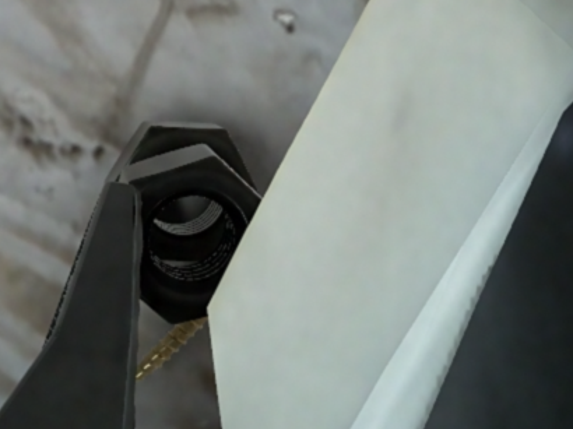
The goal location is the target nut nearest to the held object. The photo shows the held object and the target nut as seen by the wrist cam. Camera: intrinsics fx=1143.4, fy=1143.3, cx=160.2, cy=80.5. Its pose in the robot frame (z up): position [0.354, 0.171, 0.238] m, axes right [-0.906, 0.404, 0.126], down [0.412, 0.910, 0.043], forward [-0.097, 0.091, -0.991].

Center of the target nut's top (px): x=185, y=195
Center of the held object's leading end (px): x=182, y=222
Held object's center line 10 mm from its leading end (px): x=192, y=239
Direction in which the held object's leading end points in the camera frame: [-0.12, -0.11, 0.99]
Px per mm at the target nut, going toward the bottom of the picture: 6.5
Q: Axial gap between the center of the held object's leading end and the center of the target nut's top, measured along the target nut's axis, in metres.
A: Unclear when looking along the axis: probably 0.0020 to 0.0200 m. A look from the side would help.
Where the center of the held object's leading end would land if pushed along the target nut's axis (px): x=171, y=210
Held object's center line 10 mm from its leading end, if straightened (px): x=192, y=234
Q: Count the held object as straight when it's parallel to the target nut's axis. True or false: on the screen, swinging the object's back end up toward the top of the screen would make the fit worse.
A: False
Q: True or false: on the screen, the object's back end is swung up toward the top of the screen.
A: False
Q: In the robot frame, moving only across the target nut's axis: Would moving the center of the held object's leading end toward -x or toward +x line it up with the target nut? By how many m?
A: 0.0028 m -x
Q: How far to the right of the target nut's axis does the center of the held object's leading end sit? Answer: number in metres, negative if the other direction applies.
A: -0.0021
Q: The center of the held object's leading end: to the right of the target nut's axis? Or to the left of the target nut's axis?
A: Left
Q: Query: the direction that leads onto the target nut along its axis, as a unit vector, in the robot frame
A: [0.00, 0.00, -1.00]
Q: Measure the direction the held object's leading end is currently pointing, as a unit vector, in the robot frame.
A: [-0.04, -0.06, -1.00]
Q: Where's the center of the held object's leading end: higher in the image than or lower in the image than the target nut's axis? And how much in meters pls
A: 0.0023 m lower
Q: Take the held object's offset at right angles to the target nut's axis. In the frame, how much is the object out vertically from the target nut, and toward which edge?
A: 2.3 mm, toward the bottom edge
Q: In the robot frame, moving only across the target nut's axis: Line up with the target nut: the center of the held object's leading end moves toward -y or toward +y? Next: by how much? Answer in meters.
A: 0.0012 m -y
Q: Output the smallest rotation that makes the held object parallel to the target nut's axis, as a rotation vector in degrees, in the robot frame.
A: [4, -2, 0]
